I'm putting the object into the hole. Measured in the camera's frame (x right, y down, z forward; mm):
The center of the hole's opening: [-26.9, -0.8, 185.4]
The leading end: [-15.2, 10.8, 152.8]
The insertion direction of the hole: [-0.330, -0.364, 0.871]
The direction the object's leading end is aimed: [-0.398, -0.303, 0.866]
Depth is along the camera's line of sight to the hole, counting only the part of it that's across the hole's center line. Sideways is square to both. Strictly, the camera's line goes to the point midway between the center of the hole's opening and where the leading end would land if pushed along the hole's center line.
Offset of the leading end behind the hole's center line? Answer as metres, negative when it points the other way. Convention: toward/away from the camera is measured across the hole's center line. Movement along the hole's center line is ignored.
-0.0018
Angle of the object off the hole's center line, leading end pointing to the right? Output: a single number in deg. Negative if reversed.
-5
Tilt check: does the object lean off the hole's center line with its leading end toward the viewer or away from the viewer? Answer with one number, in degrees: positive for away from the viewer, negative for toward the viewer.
1
